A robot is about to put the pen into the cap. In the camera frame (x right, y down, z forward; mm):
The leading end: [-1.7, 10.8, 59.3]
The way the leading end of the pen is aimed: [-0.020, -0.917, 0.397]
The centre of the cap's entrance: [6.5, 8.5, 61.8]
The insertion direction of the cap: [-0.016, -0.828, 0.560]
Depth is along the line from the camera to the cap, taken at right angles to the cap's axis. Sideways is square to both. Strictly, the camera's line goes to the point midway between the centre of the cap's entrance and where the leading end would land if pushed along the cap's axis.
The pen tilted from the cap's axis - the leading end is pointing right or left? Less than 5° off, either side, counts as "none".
none

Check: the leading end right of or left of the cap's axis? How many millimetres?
left, 8.2 mm

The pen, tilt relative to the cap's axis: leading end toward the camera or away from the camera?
toward

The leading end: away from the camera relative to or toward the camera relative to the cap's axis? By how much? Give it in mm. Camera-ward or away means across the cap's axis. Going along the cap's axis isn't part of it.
toward, 1.2 mm
